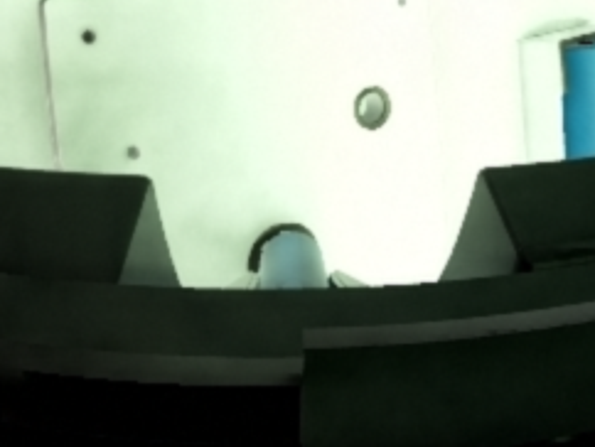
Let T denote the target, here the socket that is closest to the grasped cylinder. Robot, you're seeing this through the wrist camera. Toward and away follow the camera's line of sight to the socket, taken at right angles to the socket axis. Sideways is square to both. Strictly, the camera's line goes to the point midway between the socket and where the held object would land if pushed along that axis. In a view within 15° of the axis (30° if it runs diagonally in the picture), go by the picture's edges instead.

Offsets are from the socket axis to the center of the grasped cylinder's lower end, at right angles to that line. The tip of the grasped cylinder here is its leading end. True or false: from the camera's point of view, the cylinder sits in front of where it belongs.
True

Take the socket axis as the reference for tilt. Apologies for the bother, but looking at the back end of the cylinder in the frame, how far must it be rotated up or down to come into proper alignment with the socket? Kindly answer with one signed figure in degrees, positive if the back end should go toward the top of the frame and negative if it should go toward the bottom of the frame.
+14°

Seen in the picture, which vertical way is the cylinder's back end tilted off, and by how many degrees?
Down, 14°

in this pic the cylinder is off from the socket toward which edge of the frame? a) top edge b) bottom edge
a

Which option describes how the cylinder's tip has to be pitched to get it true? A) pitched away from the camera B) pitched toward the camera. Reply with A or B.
B

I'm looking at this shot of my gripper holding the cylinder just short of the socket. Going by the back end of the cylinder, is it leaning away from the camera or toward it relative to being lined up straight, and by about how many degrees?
Toward the camera, 24°
